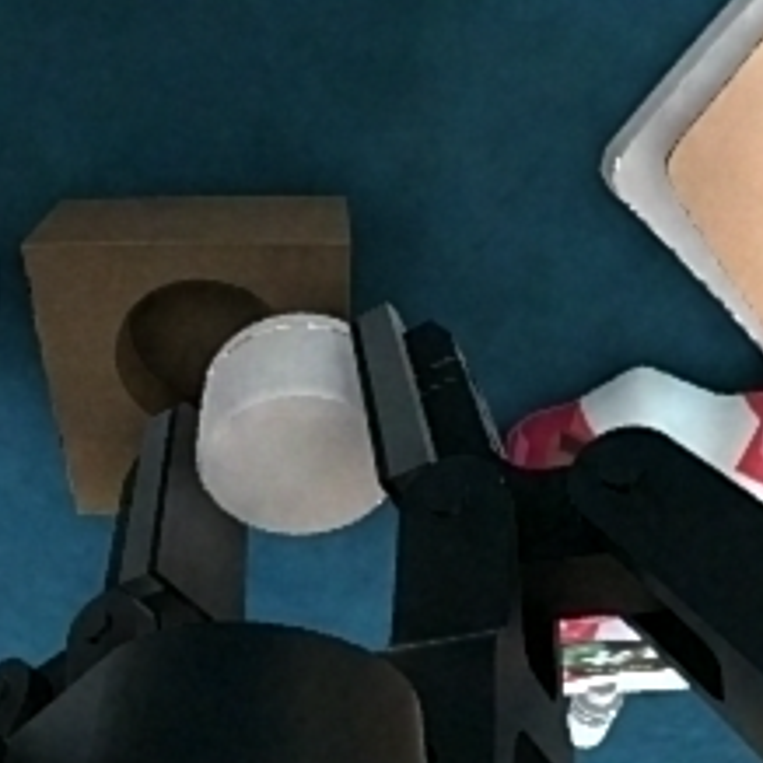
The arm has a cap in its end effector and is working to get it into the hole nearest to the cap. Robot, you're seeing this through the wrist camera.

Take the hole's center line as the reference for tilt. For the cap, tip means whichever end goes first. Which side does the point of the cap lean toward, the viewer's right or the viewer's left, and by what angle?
The viewer's left, 4°

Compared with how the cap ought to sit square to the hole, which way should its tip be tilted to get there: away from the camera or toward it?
Away from the camera

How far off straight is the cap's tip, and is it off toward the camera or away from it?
5°, toward the camera
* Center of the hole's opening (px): (204, 362)
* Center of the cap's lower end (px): (297, 390)
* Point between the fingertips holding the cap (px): (295, 424)
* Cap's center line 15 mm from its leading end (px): (300, 449)
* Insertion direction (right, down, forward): [0.04, -0.53, 0.85]
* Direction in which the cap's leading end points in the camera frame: [-0.01, -0.60, 0.80]
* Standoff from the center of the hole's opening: 6 mm
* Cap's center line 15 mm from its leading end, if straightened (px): (295, 442)
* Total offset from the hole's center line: 17 mm
